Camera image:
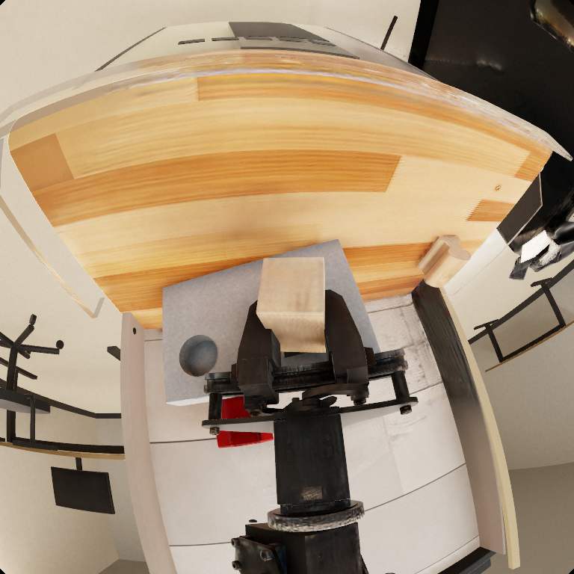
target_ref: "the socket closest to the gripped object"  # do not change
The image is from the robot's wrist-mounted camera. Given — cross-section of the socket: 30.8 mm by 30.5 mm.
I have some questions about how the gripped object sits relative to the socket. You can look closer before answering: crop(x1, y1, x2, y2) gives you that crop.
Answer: crop(230, 230, 370, 370)
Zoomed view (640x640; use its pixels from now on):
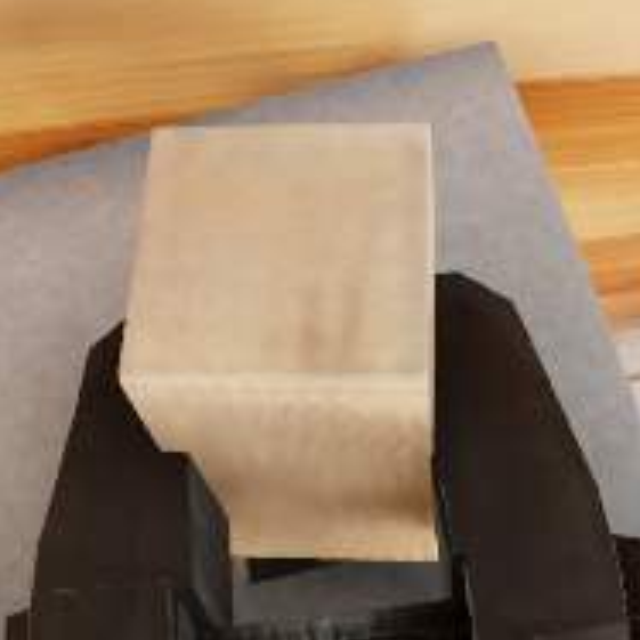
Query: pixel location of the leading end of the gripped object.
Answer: (336, 459)
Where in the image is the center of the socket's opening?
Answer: (322, 459)
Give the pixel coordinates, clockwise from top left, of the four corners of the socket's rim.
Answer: (199, 390), (398, 337), (454, 531), (241, 587)
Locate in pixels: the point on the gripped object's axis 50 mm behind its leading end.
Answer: (293, 296)
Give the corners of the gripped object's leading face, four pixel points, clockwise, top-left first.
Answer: (241, 363), (441, 364), (437, 562), (224, 557)
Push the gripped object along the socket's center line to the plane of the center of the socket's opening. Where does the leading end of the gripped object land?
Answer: (338, 466)
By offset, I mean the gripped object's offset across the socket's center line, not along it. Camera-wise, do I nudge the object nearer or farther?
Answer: farther
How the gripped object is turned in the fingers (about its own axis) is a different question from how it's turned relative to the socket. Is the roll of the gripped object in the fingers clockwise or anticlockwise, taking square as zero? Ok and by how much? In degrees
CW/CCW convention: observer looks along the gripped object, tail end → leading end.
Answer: clockwise, 9 degrees
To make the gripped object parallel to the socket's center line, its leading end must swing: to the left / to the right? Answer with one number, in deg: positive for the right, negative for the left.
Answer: 1
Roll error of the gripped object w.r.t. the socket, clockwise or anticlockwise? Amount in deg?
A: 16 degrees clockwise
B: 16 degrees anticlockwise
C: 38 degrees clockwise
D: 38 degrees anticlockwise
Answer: A
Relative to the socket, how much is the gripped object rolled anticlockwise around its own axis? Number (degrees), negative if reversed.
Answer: -16
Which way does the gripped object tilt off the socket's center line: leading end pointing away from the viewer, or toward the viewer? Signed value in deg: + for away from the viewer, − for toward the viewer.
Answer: 0
